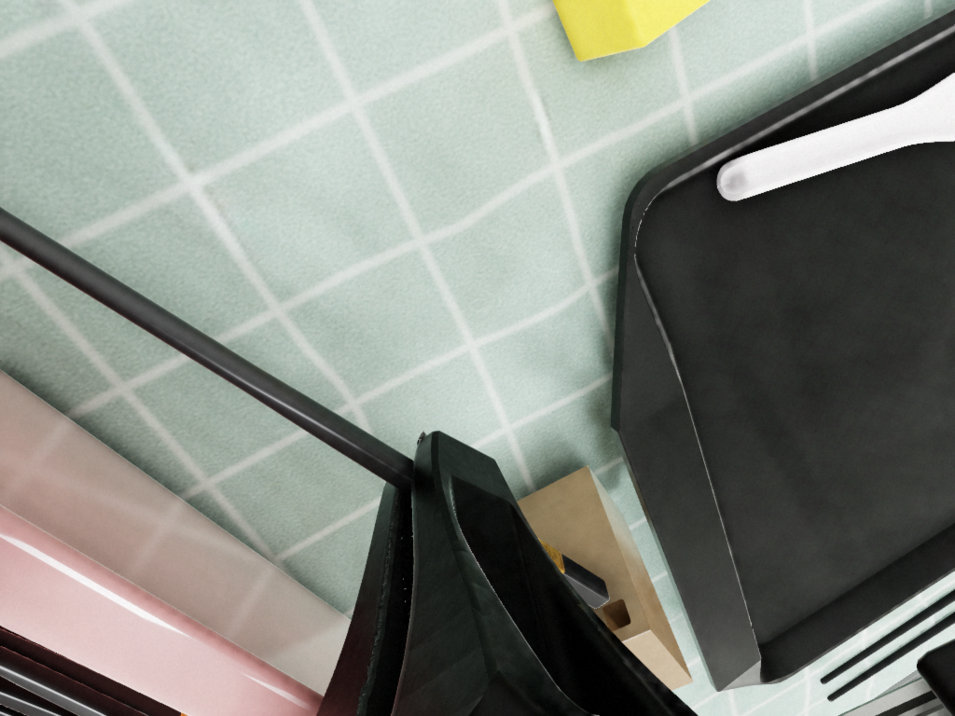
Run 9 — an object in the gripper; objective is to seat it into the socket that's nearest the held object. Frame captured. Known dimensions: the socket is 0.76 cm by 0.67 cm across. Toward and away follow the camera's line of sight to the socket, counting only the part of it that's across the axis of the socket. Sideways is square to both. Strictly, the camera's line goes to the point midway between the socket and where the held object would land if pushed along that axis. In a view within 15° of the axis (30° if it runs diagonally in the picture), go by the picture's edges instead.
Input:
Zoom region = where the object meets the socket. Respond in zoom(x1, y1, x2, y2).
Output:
zoom(580, 560, 680, 660)
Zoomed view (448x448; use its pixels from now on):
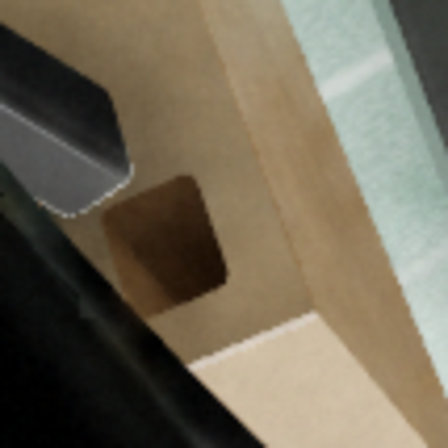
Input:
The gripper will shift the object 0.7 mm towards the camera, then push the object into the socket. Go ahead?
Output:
No. Tilt the object's rear end 13 degrees right and 8 degrees towards the camera, pivoting on its leading end. Then make that move, and push it straight in.
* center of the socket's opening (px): (163, 246)
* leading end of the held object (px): (93, 157)
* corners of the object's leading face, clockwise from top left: (47, 134), (114, 88), (142, 181), (72, 228)
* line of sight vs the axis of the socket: 34 degrees
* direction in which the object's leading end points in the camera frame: [0.74, 0.57, 0.37]
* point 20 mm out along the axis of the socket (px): (22, 83)
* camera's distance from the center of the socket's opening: 17.1 cm
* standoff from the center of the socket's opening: 9.9 mm
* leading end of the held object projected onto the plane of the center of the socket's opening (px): (160, 235)
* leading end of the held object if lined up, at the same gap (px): (96, 168)
